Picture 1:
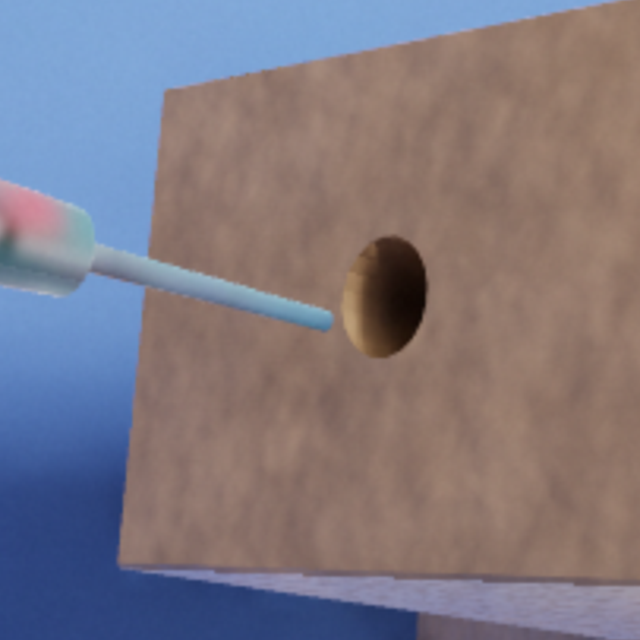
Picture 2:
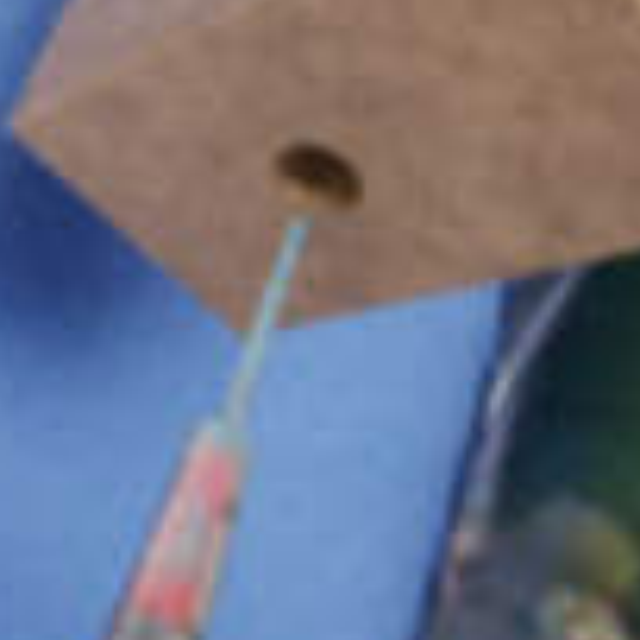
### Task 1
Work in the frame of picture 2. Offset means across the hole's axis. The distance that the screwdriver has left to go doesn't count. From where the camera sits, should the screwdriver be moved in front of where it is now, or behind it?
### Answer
in front
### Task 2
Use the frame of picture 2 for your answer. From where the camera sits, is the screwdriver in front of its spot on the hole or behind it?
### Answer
behind
